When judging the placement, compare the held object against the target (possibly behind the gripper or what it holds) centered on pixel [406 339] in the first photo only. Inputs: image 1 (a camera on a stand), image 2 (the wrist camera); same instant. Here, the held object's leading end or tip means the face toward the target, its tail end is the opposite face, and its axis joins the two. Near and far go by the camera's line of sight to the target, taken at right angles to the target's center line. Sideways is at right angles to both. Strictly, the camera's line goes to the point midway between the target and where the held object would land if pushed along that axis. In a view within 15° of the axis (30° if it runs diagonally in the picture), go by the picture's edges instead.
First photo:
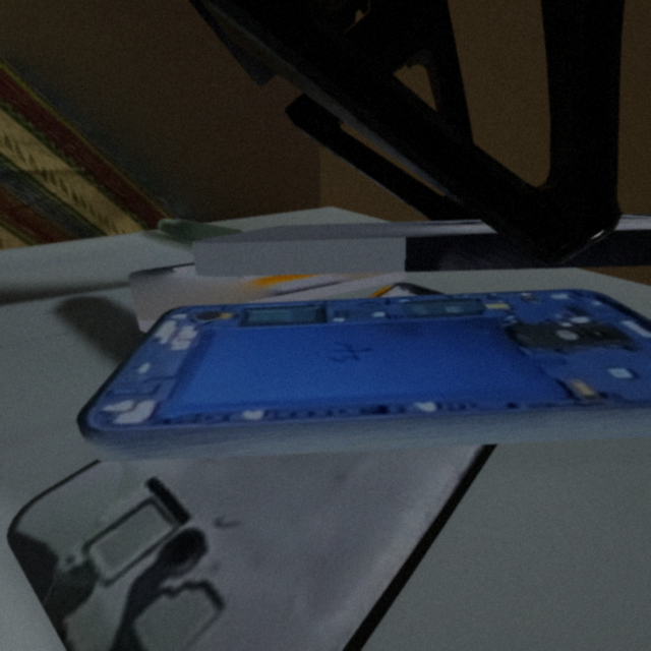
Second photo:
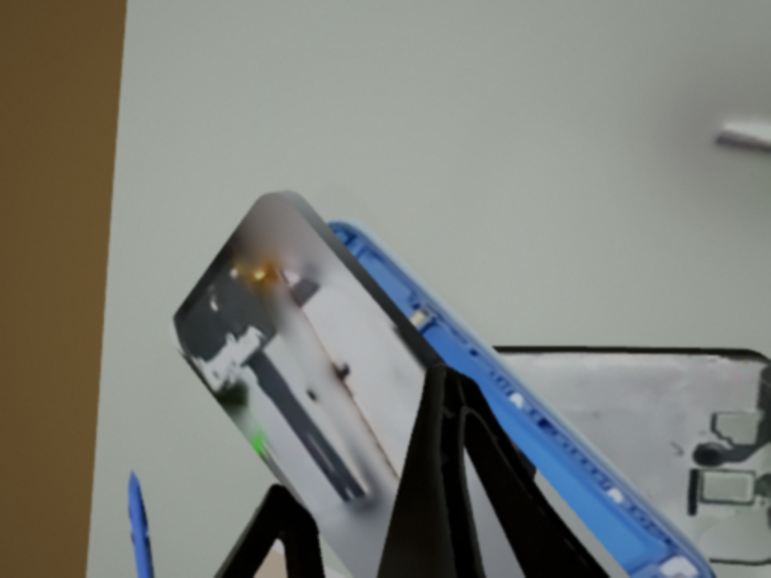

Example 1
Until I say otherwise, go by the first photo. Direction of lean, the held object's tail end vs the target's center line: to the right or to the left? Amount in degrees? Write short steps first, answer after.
Leading end at (487, 249)
10 mm back along its center line: (490, 212)
If it were straight, that would be at (492, 213)
The difference has a component of 2.5 px to the left
At about 3.87 px/mm, that's 2.5 / 3.87 = 0.6 mm
Its tail end leans asin(0.6 / 10) = 3° that way, so its leading end points to the right
=> left, 3 degrees
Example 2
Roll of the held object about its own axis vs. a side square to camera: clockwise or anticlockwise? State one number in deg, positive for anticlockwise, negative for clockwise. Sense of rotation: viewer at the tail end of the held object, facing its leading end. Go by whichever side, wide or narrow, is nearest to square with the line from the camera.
18
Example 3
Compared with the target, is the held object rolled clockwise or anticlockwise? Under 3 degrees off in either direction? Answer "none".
clockwise
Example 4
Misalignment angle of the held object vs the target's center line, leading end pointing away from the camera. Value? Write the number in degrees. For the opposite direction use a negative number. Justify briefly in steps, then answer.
Leading end at (487, 249)
10 mm back along its center line: (490, 212)
If it were straight, that would be at (492, 213)
The difference has a component of 1.0 px further from the camera
At about 0.67 px/mm, that's 1.0 / 0.67 = 1.5 mm
Its tail end leans asin(1.5 / 10) = 9° that way, so its leading end points nearer to the camera
=> -9
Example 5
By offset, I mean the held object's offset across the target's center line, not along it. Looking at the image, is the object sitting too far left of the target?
No
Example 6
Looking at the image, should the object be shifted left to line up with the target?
Yes
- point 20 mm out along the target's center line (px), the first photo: (411, 280)
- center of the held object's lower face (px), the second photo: (375, 446)
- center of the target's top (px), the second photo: (440, 454)
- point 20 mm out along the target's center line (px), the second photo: (425, 485)
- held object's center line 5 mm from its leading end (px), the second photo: (367, 455)
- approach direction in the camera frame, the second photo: [0.33, -0.16, 0.93]
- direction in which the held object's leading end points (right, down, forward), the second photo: [0.42, -0.28, 0.87]
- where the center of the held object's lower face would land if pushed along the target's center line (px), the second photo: (404, 407)
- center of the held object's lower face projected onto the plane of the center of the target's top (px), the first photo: (472, 341)
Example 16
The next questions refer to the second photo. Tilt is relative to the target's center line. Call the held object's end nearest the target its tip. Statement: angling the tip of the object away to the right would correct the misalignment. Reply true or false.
false
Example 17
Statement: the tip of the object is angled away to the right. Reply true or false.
true
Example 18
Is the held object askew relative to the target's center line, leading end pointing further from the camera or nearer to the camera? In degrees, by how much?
nearer, 9 degrees
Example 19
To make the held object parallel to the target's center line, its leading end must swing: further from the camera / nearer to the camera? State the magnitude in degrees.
further, 9 degrees
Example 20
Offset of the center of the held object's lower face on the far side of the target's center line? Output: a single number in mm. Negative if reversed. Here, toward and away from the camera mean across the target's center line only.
-7.9
